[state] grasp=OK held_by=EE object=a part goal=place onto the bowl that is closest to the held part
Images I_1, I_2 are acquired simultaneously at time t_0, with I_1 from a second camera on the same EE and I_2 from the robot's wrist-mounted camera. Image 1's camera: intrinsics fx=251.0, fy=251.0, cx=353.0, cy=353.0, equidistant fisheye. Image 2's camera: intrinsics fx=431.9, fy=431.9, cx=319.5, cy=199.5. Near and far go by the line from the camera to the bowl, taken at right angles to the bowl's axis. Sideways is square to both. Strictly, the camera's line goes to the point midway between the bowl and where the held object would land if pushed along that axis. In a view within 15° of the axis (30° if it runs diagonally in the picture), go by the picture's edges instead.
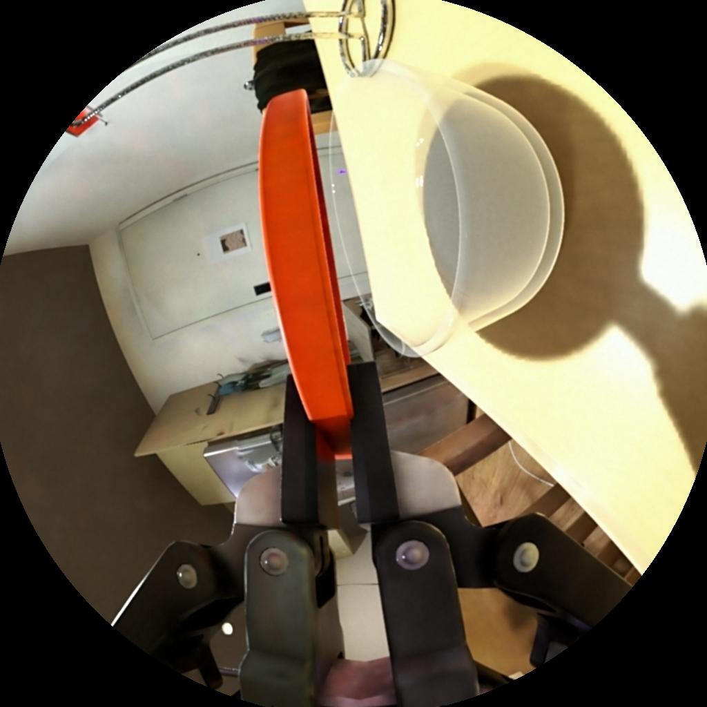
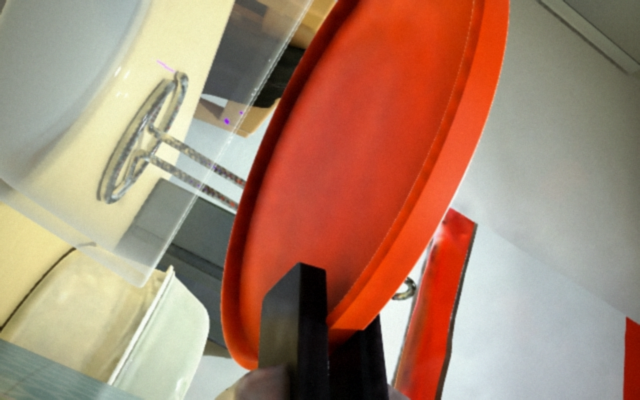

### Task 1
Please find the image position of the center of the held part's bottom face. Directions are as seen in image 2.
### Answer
[309, 137]
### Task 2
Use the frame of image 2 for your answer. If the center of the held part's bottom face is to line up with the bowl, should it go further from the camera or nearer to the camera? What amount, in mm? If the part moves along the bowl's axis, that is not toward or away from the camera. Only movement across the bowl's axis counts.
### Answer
further, 27.1 mm
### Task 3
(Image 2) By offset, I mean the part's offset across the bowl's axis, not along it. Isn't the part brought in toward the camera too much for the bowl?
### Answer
Yes
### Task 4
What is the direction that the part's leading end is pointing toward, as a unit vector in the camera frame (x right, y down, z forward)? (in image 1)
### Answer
[0.99, -0.16, 0.01]
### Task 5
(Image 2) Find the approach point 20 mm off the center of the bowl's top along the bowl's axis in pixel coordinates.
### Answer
[284, 145]
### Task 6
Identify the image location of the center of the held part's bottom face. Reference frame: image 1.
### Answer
[335, 272]
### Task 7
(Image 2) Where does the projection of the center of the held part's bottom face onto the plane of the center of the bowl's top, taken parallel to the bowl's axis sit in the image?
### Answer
[252, 102]
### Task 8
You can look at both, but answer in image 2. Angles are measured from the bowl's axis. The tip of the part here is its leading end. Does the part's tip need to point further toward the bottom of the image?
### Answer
No
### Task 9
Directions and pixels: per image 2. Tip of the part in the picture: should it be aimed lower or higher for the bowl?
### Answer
higher
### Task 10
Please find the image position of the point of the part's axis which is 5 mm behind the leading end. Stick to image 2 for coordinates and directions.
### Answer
[320, 143]
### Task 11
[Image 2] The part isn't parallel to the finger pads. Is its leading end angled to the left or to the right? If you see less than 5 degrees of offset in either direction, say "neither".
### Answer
left
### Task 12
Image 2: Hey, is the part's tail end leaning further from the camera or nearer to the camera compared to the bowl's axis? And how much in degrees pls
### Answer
further, 8 degrees
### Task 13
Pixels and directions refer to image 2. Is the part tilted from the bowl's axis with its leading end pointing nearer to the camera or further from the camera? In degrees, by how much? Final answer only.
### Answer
nearer, 8 degrees
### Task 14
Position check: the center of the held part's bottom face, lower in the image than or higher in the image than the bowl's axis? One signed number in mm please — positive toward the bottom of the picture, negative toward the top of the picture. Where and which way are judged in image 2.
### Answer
-7.4
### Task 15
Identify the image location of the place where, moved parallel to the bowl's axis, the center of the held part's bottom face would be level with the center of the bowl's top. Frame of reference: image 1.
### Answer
[382, 262]
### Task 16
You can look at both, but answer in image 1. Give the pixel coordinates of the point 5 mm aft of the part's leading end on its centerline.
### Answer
[324, 274]
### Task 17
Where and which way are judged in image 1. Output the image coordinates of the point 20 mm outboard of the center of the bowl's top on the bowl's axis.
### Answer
[327, 218]
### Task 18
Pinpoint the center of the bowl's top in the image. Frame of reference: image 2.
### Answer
[242, 119]
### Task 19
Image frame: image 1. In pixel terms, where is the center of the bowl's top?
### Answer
[366, 211]
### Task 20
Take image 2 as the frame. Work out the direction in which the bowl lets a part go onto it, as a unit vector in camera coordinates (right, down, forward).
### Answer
[-0.84, -0.49, -0.23]
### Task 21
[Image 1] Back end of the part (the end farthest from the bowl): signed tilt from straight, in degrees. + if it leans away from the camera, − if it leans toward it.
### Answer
10°
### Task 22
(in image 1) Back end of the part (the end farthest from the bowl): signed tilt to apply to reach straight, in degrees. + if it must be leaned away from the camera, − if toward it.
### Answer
-10°
